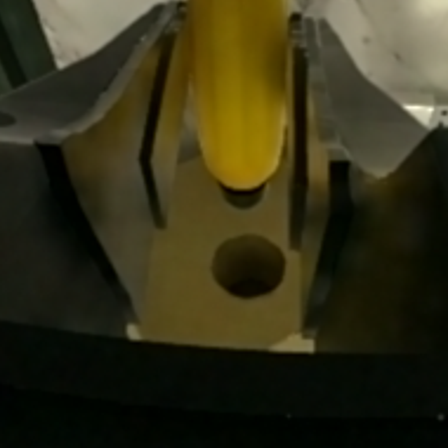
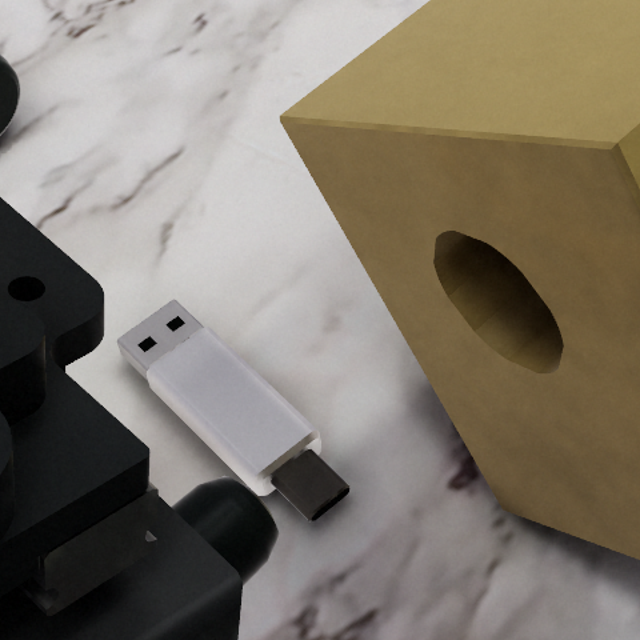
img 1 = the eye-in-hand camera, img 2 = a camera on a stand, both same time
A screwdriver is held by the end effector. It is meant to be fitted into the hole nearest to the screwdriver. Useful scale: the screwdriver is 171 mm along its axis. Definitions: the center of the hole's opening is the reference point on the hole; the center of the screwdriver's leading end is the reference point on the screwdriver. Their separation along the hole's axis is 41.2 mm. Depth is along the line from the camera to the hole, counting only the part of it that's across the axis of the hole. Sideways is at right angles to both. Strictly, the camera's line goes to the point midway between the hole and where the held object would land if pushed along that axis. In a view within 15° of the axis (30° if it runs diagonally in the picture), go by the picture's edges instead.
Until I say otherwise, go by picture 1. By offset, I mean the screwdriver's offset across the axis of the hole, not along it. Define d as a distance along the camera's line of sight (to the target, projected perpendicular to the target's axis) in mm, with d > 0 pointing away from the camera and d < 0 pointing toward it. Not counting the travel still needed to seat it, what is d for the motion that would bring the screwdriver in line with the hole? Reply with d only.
3.3
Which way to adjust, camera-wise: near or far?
Far.
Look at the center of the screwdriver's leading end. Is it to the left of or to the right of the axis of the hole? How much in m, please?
left, 0.0006 m
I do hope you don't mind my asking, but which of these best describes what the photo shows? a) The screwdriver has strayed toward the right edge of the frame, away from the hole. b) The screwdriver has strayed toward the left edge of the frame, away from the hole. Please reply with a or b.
b
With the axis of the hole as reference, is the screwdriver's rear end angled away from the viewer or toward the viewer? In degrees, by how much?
away, 1.0°
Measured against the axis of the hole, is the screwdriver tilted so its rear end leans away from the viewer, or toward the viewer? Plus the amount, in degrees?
away, 1.0°
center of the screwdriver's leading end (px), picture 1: (243,197)
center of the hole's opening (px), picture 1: (248,265)
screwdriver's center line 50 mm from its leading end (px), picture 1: (238,52)
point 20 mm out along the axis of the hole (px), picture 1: (247,230)
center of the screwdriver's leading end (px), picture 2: (256,501)
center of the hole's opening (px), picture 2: (496,303)
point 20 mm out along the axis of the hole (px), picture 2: (386,401)
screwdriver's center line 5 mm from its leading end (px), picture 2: (225,530)
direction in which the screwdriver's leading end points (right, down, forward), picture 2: [0.69, -0.62, 0.39]
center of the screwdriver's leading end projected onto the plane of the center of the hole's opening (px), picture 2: (498,288)
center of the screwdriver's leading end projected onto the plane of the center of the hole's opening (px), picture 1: (246,275)
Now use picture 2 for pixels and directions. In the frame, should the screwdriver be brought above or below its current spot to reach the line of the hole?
Below
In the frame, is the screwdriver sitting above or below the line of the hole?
Above
